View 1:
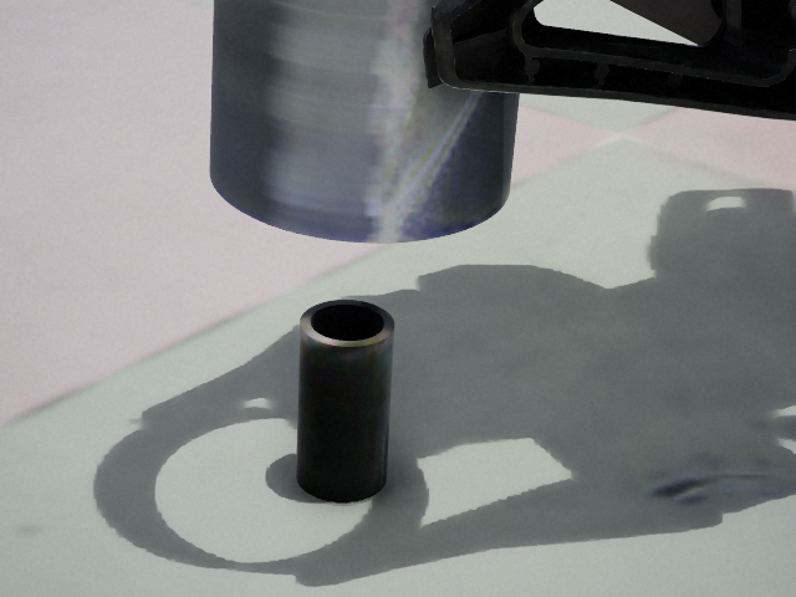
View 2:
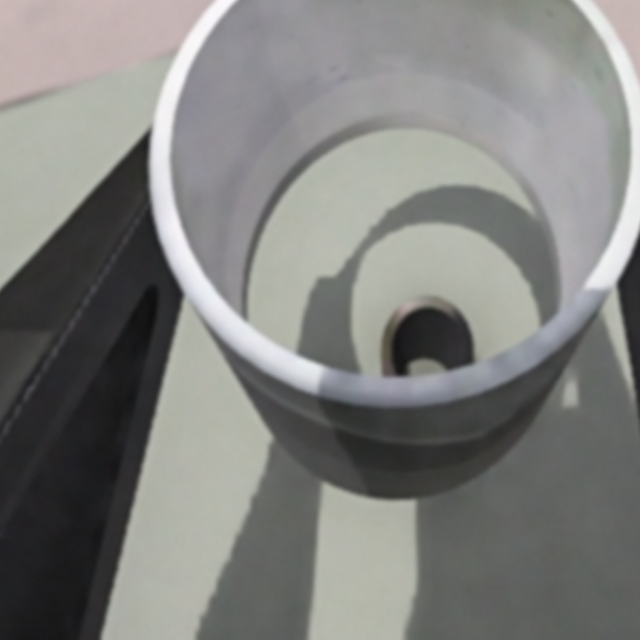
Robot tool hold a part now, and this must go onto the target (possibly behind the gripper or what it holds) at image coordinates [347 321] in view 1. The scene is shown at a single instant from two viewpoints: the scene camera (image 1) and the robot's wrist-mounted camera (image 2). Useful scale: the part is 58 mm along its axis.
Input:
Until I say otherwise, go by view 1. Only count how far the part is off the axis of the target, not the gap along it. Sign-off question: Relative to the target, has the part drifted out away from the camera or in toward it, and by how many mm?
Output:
In toward the camera, 5 mm
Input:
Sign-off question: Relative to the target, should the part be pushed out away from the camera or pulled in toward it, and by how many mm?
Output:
Out away from the camera, 5 mm
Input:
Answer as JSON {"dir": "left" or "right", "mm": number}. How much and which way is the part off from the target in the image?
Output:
{"dir": "right", "mm": 1}
